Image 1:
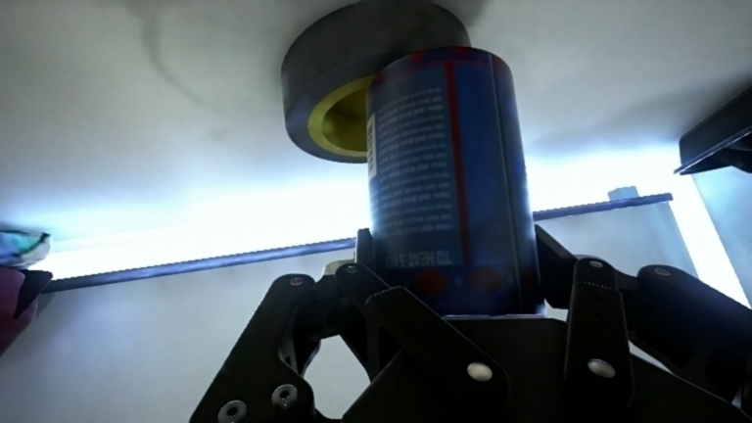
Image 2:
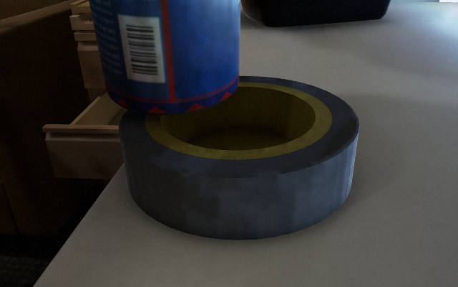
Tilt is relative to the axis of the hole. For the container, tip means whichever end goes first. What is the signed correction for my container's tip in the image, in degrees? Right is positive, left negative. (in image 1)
-8°
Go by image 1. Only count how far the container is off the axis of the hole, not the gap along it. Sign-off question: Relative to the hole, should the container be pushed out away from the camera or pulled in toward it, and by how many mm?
Out away from the camera, 29.7 mm
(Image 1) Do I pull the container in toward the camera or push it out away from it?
Push it out away from the camera, 29.7 mm.
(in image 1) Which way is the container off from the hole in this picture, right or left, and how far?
Right, 31.5 mm
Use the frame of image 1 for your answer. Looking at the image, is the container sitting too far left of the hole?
No
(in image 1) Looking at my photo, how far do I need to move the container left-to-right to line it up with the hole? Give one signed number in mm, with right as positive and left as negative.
-31.5 mm
